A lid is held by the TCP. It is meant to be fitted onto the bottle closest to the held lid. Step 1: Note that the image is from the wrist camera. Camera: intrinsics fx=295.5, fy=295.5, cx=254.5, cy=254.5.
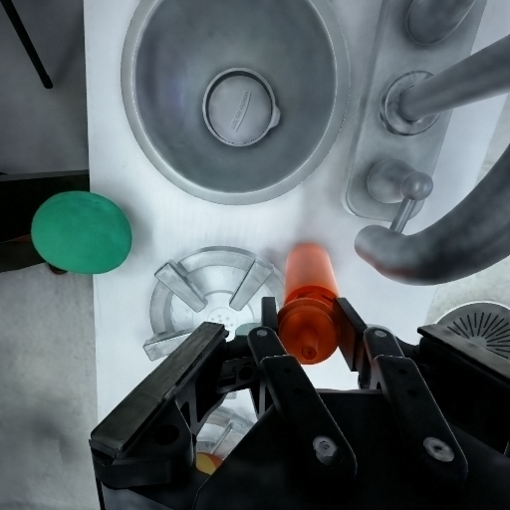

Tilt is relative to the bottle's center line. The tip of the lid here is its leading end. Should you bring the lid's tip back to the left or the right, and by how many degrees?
The right, 3°
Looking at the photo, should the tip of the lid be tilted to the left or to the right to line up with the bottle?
To the right.
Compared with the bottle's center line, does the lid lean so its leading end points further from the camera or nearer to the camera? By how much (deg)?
Further, 13°
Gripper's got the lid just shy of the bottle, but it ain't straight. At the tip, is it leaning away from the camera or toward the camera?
Away
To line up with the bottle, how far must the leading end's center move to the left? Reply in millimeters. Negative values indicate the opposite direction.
-5.3
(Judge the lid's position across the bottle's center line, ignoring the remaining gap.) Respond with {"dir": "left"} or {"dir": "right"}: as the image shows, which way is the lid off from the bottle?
{"dir": "left"}
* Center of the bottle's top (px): [312, 315]
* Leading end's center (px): [305, 329]
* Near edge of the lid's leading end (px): [298, 297]
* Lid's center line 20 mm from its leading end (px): [310, 343]
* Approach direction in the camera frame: [0.07, -0.30, 0.95]
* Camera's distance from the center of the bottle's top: 17.8 cm
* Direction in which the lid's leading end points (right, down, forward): [0.07, -0.07, 1.00]
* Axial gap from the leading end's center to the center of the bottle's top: 14.5 mm
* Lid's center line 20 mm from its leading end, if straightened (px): [309, 352]
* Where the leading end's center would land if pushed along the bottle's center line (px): [303, 316]
